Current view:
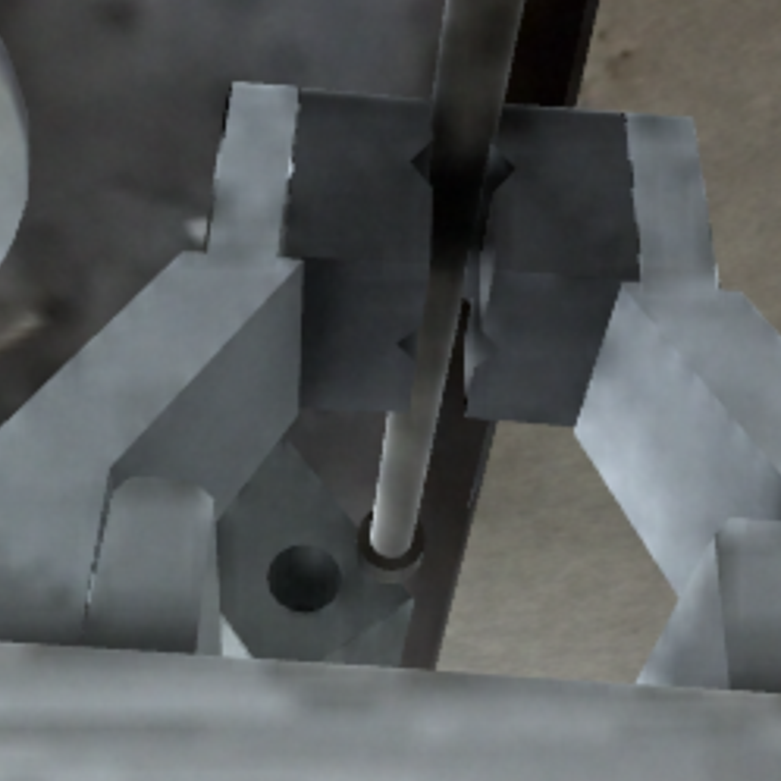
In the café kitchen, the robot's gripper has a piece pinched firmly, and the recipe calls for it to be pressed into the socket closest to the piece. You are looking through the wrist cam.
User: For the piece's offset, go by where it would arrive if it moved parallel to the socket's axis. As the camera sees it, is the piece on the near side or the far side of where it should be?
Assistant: the far side

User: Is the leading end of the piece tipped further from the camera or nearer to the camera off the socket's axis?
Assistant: further

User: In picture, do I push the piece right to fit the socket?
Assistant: No

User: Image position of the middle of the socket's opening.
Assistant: [304, 577]

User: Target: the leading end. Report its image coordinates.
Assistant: [388, 551]

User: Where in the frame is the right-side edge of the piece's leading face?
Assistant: [422, 555]

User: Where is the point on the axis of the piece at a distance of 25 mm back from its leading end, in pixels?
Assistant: [404, 462]

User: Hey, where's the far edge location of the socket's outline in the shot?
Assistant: [309, 544]

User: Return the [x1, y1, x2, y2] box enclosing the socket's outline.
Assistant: [266, 544, 341, 612]

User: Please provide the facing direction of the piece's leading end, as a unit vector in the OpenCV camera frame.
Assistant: [-0.05, 0.54, 0.84]

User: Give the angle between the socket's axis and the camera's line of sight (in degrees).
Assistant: 27

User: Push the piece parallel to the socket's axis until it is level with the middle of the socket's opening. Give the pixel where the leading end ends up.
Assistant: [386, 564]
